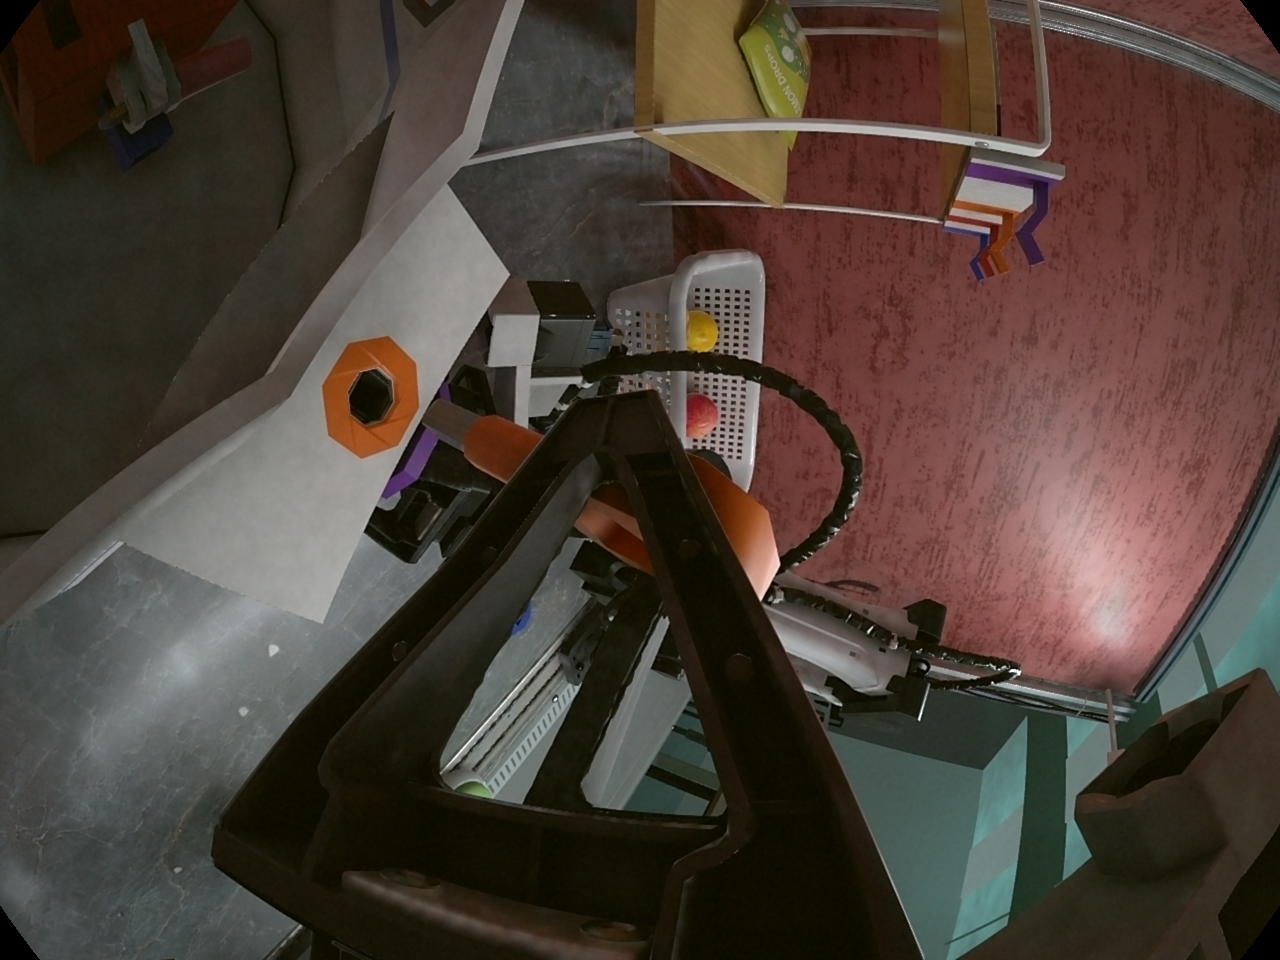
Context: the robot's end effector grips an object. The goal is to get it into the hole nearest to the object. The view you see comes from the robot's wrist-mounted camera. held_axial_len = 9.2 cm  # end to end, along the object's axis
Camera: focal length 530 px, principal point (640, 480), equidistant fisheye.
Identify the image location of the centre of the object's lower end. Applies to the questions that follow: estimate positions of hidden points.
(433, 415)
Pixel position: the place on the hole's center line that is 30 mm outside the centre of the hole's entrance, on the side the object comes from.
(442, 410)
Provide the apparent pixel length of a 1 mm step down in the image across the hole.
3.7
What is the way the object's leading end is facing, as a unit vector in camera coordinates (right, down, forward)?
[-0.80, -0.34, 0.50]
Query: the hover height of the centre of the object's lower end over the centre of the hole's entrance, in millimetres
18.2
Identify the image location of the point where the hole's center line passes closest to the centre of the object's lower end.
(412, 404)
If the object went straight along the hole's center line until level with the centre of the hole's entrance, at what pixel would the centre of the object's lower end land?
(393, 407)
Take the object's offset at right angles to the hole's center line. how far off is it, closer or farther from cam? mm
farther, 7.7 mm
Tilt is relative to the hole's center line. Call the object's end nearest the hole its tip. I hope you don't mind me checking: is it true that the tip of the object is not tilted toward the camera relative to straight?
Yes
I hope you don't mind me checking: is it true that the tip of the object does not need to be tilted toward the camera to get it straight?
No
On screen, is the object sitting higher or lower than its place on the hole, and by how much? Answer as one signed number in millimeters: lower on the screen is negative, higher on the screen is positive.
-1.7 mm
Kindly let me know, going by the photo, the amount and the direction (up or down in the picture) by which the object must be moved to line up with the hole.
Up, 1.7 mm
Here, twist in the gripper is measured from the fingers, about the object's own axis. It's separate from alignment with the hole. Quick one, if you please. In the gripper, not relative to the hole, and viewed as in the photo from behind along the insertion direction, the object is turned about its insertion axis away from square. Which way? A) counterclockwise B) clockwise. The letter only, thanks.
A
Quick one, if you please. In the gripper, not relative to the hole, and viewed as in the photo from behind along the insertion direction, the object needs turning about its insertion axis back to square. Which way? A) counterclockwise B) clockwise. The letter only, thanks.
B
